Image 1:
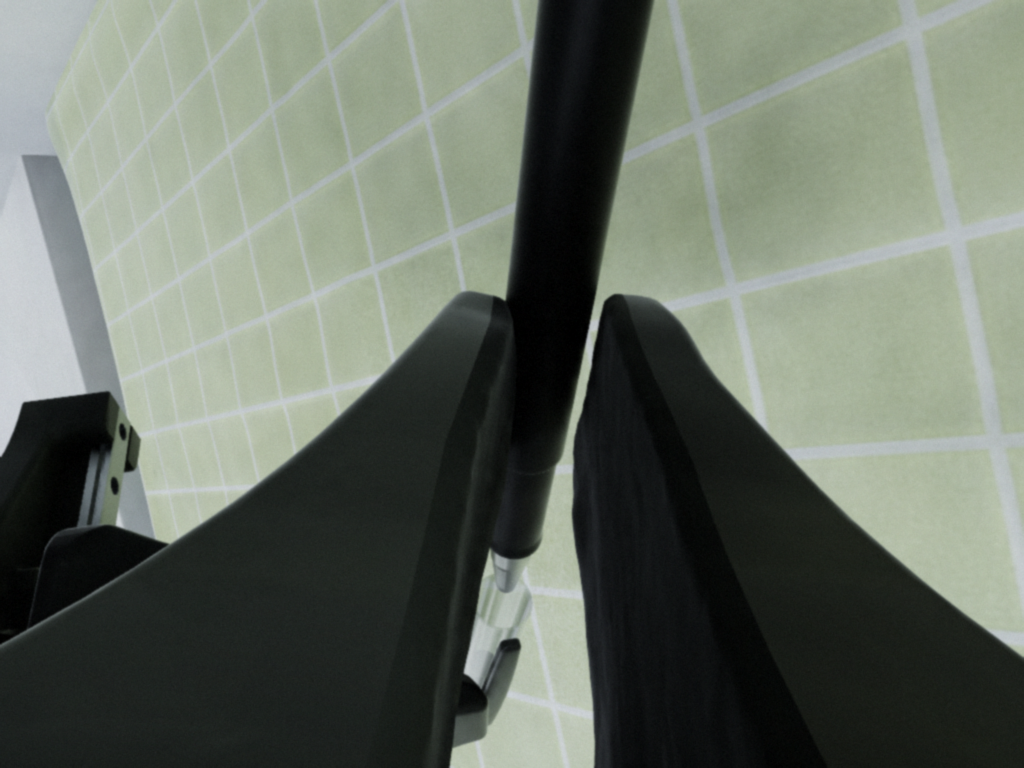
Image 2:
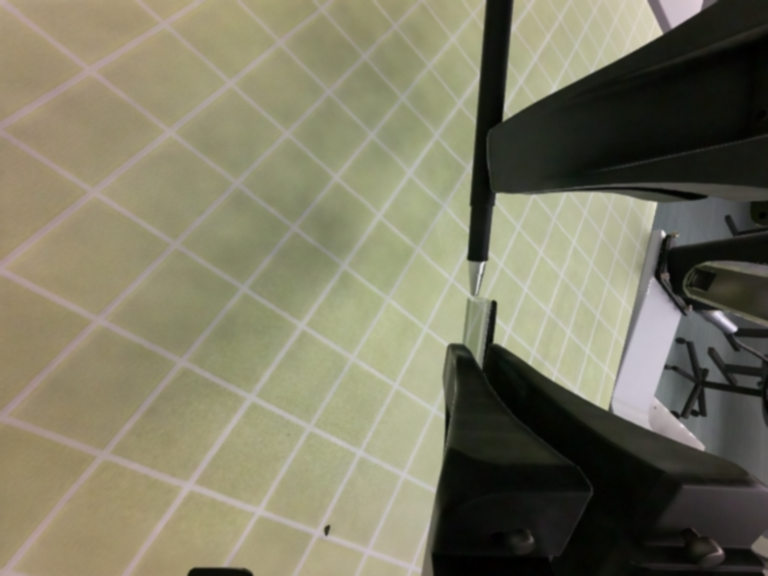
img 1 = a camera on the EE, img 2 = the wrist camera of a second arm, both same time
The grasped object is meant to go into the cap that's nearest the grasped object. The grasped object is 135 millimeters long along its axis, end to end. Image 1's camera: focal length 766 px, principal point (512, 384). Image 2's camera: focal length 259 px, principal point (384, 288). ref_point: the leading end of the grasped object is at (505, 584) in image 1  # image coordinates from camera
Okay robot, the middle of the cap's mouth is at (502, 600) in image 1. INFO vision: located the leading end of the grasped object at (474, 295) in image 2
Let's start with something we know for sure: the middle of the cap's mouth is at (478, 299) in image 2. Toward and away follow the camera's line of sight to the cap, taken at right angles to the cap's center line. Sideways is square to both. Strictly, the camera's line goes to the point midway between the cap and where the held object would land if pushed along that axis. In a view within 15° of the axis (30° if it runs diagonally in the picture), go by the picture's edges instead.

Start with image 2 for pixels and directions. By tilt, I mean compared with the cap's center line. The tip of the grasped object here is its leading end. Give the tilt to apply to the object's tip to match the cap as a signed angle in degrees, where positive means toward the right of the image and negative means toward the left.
-2°
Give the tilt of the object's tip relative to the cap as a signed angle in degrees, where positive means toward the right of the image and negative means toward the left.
+2°
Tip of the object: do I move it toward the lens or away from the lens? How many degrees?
Toward the lens, 4°
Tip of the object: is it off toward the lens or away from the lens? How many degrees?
Away from the lens, 4°
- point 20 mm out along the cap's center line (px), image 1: (521, 541)
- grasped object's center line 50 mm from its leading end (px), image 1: (538, 373)
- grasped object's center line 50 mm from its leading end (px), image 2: (485, 169)
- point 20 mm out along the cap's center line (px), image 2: (484, 252)
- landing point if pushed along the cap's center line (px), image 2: (473, 298)
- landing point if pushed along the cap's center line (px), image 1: (504, 588)
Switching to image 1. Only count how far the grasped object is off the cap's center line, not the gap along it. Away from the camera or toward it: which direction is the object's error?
Away from the camera.
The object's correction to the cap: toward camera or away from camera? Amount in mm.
Toward camera, 2 mm.
